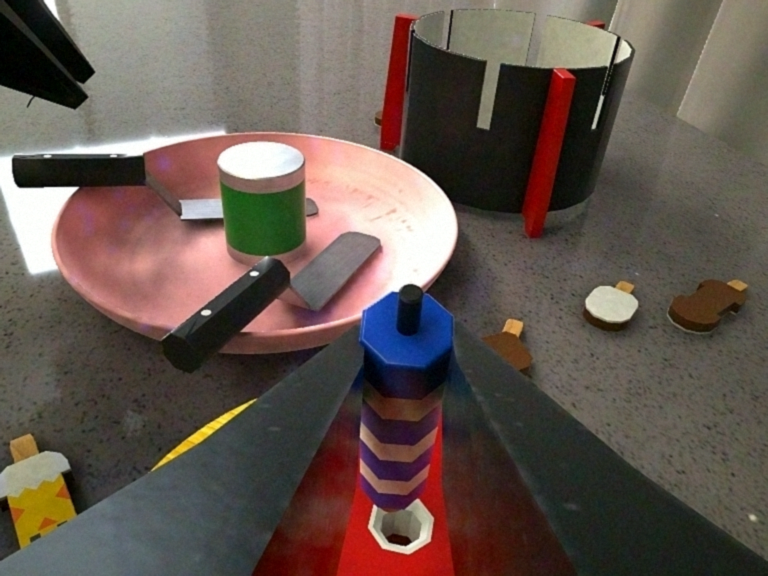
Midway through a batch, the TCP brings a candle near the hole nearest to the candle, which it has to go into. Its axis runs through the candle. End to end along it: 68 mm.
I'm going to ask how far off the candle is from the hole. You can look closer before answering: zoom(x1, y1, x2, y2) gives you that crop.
zoom(270, 336, 510, 576)
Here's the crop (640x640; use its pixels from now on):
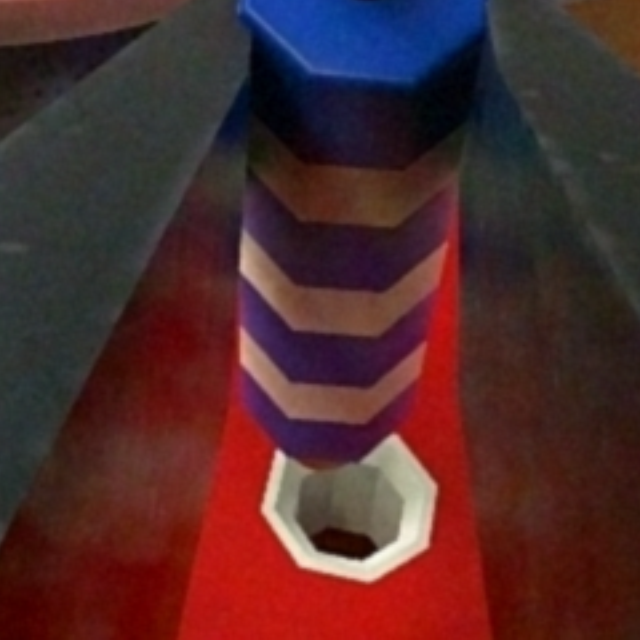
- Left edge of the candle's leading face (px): (280, 428)
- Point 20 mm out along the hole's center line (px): (371, 347)
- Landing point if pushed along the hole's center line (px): (310, 537)
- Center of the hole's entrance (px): (350, 498)
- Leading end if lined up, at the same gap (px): (364, 395)
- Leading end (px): (321, 434)
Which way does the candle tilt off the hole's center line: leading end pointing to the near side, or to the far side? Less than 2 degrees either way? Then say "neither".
Far side
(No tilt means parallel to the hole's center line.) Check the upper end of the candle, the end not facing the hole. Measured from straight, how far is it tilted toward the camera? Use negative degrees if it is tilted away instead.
15°
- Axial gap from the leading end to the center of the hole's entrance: 14.1 mm
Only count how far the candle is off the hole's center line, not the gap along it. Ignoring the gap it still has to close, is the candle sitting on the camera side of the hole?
Yes
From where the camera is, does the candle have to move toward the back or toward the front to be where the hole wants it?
back
